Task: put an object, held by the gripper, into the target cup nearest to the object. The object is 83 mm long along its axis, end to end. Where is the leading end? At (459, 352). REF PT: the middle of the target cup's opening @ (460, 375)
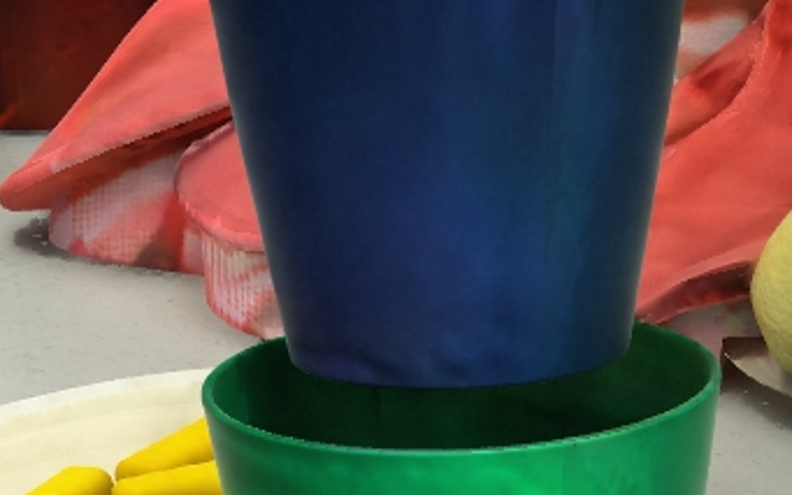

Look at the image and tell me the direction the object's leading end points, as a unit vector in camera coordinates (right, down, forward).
[0.04, 0.97, 0.22]

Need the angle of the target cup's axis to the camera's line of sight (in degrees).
74°

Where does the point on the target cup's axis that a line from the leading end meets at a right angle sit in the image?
(459, 351)

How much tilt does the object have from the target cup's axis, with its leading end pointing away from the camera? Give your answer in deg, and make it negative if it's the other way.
-3

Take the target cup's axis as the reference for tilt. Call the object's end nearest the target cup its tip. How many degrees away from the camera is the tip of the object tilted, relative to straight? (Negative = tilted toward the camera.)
-3°

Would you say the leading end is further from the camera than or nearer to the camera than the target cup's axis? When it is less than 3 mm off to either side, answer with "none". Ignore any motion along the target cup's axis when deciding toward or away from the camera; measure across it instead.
none

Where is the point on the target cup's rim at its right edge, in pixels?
(711, 364)

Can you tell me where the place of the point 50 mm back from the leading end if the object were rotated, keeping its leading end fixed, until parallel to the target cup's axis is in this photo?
(445, 26)

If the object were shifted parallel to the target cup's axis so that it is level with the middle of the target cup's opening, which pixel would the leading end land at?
(460, 375)

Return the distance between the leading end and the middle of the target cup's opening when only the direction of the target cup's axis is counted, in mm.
3.6 mm

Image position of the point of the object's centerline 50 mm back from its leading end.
(448, 23)

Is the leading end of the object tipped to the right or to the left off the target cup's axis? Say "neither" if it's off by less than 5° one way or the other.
neither
